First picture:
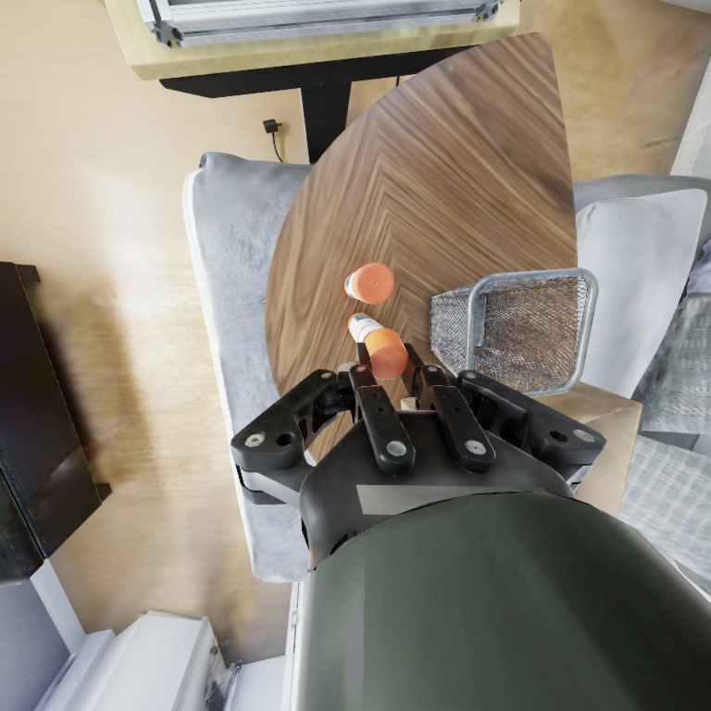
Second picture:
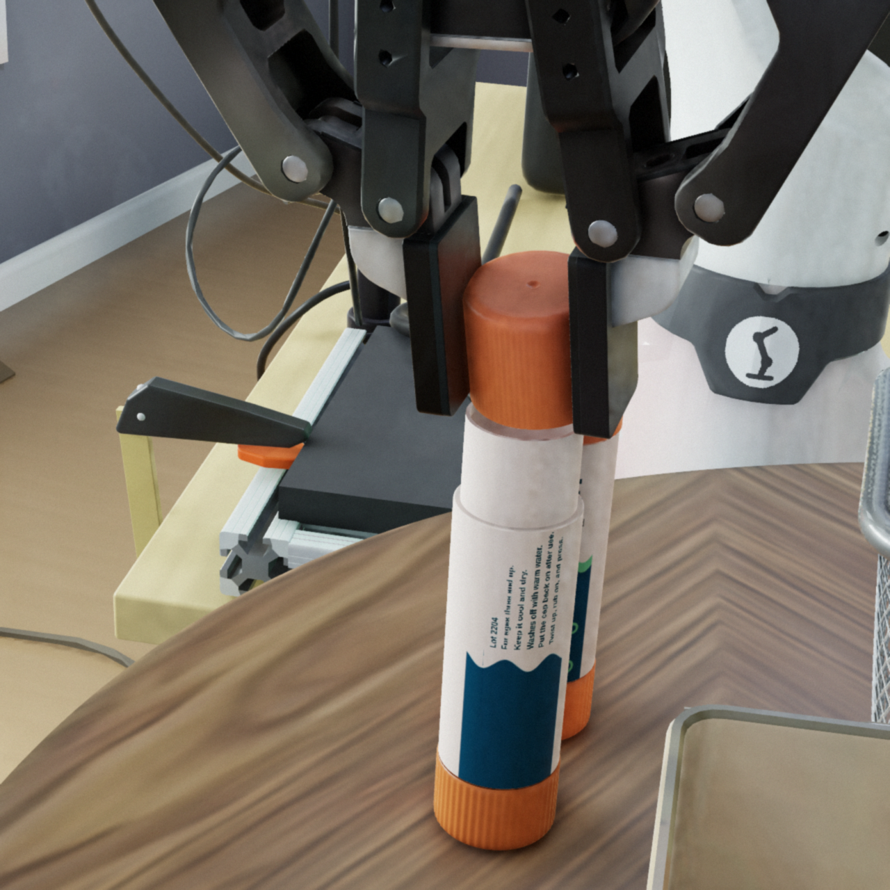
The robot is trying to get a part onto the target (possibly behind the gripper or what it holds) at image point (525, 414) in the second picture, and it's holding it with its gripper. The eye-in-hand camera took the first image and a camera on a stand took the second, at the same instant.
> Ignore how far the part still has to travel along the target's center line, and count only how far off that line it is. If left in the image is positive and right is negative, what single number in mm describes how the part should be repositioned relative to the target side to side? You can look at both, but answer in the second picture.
+2 mm

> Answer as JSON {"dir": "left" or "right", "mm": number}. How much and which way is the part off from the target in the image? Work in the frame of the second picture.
{"dir": "right", "mm": 2}

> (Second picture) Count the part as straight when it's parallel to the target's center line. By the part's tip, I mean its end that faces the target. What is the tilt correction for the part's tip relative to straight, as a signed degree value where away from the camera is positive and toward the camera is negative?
-12°

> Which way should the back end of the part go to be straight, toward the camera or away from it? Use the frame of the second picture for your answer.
Away from the camera, by 12°.

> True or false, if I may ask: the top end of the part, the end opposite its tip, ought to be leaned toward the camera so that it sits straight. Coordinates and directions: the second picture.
False

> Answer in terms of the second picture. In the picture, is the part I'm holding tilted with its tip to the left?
No

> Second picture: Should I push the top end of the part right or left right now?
Right
